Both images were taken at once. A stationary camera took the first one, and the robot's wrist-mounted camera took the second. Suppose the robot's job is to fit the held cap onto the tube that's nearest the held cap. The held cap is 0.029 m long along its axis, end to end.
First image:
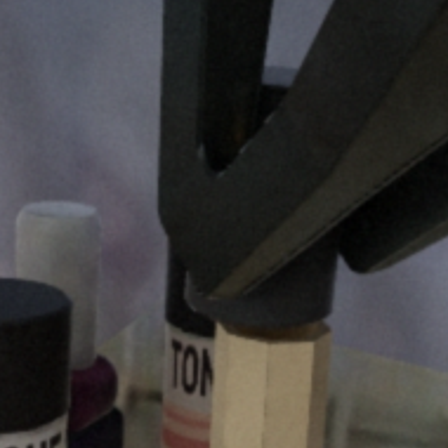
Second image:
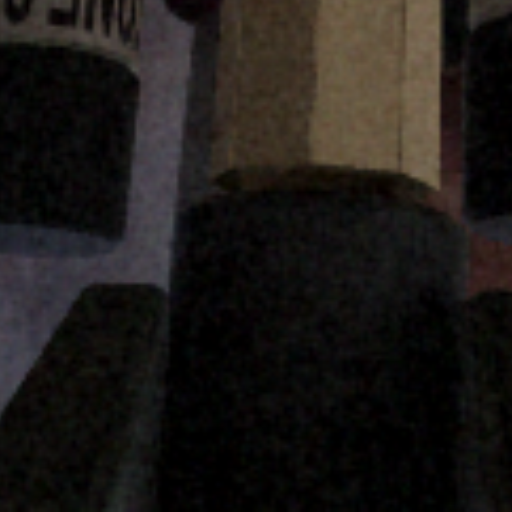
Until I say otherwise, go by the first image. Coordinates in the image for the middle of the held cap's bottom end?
(258, 307)

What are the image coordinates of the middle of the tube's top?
(274, 324)

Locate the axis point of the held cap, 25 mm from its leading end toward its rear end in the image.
(275, 109)

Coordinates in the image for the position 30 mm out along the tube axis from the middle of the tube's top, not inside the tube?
(290, 81)

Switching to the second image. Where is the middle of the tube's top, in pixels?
(324, 187)

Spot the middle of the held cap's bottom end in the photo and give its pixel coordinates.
(321, 217)

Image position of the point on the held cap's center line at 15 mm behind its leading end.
(306, 480)

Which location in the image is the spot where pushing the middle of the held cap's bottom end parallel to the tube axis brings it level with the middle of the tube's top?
(322, 198)

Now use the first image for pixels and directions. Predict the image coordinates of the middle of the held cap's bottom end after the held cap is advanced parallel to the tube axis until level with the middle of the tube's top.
(258, 316)

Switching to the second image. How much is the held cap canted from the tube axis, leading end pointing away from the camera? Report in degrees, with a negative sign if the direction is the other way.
1

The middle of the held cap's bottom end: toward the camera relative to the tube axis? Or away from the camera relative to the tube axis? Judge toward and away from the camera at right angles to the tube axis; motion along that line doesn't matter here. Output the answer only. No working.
Away

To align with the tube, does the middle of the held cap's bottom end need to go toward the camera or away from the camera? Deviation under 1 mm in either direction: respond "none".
Toward

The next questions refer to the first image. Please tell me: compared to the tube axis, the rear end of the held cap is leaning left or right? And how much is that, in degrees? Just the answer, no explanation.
Right, 1°
